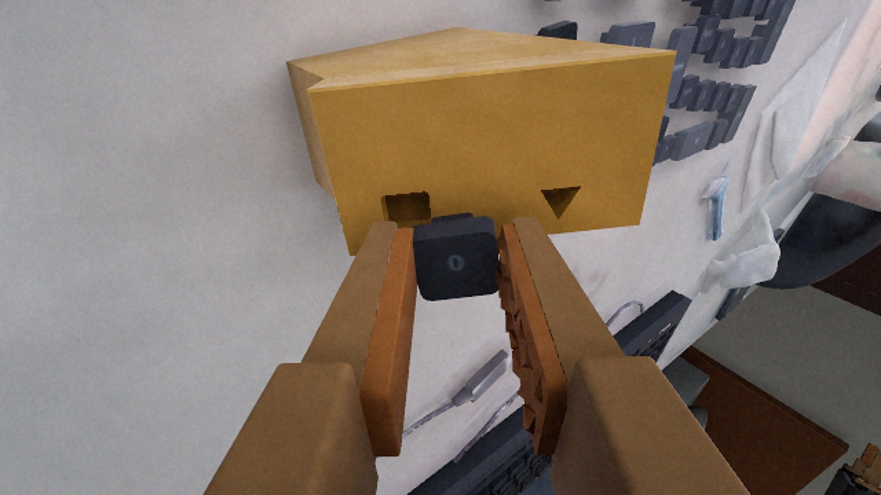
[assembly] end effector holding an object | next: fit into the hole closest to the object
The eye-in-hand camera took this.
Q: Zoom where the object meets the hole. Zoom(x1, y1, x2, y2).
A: zoom(330, 80, 580, 330)
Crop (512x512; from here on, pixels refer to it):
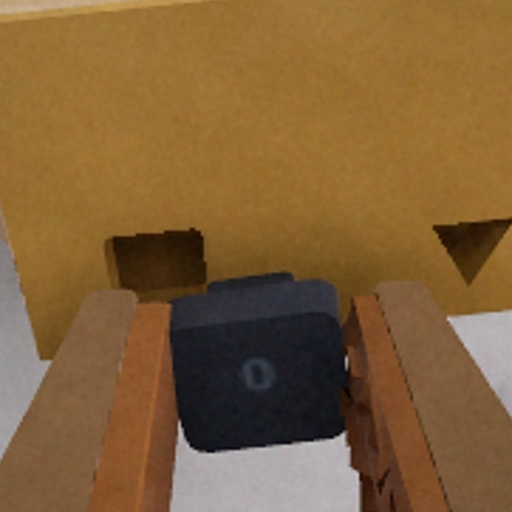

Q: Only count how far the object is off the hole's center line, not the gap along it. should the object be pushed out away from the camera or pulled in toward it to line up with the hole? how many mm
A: pulled in toward the camera, 4.0 mm

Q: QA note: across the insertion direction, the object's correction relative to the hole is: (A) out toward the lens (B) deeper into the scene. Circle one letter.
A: A
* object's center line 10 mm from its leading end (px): [258, 376]
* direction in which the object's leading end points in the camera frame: [0.00, -0.62, 0.79]

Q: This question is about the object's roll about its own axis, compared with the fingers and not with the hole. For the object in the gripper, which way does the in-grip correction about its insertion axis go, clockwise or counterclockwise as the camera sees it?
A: clockwise
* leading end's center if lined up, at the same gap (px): [158, 284]
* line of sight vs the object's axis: 36°
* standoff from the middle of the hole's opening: 1.3 mm

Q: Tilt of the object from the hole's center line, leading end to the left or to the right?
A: right

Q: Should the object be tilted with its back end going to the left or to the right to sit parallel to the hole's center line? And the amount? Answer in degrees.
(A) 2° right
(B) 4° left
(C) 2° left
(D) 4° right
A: D
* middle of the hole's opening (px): [158, 277]

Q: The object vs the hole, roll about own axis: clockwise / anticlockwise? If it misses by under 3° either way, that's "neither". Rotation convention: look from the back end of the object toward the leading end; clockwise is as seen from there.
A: anticlockwise

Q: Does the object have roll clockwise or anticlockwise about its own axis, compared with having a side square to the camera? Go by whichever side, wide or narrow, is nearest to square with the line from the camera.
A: anticlockwise

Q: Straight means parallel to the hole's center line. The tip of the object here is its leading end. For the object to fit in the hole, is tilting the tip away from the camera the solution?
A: Yes
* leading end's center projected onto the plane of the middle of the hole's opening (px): [253, 305]
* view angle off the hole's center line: 26°
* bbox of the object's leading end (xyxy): [205, 270, 302, 350]
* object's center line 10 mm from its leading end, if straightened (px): [265, 365]
